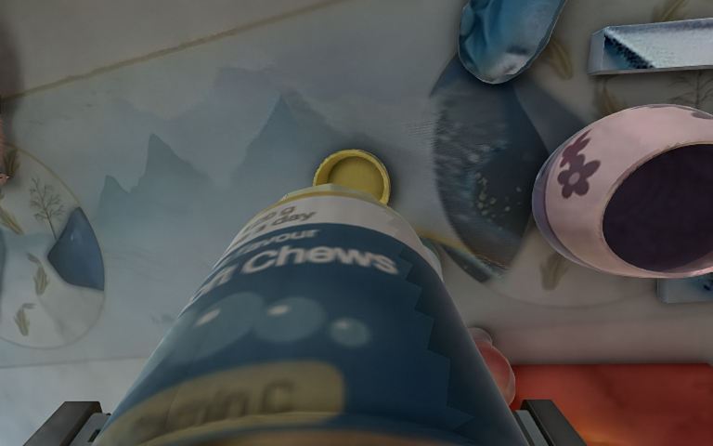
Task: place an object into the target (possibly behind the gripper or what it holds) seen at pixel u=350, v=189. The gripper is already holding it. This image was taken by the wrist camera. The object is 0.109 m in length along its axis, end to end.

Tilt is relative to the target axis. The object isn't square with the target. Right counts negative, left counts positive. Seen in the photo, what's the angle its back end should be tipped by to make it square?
13°

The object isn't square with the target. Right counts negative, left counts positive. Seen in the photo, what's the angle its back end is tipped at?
-13°

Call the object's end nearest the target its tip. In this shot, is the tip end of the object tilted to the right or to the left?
It's tilted to the left.

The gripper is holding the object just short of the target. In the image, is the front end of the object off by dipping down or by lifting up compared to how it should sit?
up

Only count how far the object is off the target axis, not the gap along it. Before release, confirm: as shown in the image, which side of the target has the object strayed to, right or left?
Right

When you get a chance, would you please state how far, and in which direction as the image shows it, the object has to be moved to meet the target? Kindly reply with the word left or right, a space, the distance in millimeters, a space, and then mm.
left 22 mm

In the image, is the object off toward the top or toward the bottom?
Top

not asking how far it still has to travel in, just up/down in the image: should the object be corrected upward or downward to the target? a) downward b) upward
a
